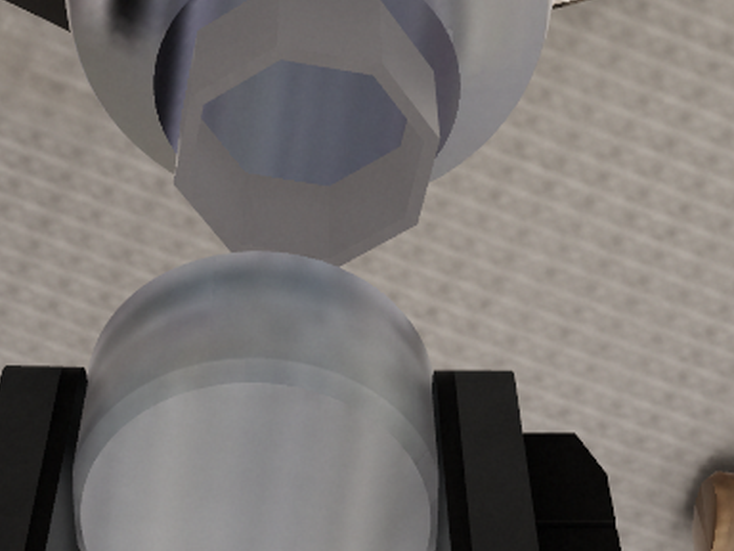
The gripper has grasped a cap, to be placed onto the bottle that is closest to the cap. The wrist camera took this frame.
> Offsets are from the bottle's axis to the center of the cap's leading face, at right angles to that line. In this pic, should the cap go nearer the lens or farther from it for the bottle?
Nearer

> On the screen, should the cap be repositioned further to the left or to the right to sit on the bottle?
It should be repositioned further to the right.

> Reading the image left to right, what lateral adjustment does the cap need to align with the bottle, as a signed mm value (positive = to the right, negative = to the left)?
+3.2 mm

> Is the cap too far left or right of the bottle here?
left
